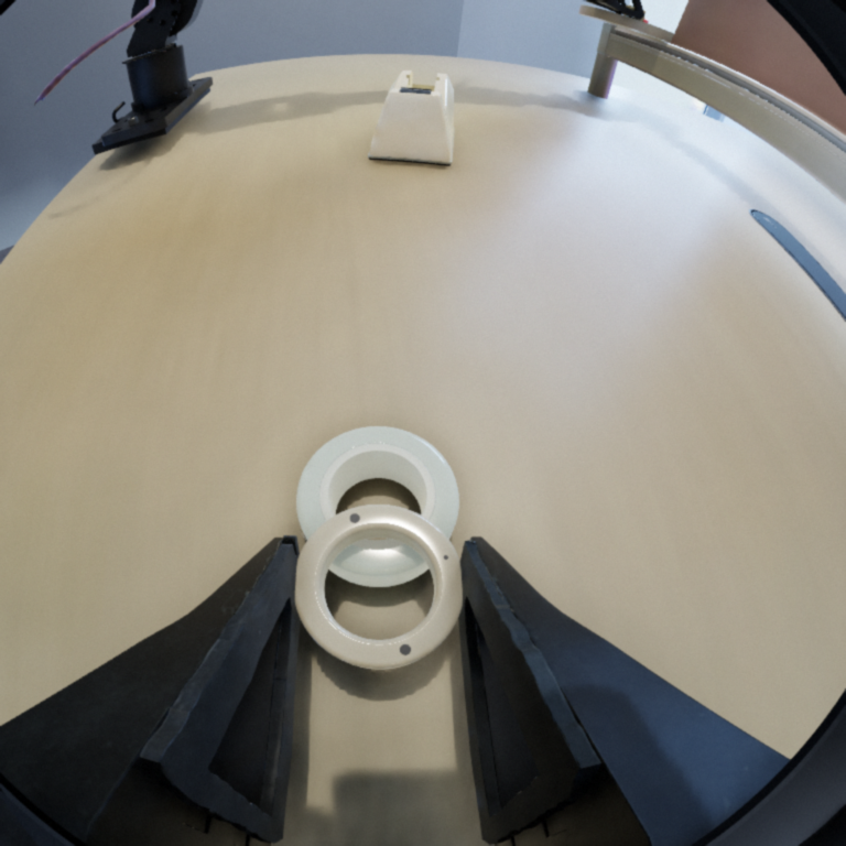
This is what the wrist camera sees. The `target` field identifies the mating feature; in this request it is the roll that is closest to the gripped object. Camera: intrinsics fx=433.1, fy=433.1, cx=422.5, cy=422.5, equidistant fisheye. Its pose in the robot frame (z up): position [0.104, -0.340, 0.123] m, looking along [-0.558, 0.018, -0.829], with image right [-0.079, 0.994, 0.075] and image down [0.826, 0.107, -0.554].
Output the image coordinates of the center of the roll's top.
[377, 493]
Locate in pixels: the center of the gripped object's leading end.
[379, 589]
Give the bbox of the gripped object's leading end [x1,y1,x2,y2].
[298, 515, 459, 669]
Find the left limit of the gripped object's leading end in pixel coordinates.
[298, 592]
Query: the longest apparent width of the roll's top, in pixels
162 px
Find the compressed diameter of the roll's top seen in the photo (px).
148 px
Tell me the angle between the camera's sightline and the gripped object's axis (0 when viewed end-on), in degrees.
12°
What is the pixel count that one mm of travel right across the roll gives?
3.8
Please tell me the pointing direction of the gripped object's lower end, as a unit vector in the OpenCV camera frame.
[-0.07, 0.56, 0.82]
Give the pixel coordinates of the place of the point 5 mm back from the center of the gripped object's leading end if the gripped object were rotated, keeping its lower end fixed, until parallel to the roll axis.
[378, 585]
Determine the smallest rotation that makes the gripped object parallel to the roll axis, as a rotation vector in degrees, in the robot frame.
[0, 0, 0]
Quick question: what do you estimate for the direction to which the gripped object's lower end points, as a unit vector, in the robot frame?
[0.01, 0.01, -1.00]
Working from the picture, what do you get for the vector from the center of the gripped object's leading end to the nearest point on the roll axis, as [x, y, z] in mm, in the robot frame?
[-25.7, -3.6, 0.0]
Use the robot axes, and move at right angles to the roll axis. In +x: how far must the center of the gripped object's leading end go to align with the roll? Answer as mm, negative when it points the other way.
-25.7
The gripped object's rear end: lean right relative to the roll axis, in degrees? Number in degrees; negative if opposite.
0
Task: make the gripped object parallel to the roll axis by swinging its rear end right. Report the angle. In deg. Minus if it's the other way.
0
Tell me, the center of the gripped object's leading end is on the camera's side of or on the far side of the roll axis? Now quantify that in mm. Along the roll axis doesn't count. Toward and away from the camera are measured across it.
camera's side, 25.9 mm
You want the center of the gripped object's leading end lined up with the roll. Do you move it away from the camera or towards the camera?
away
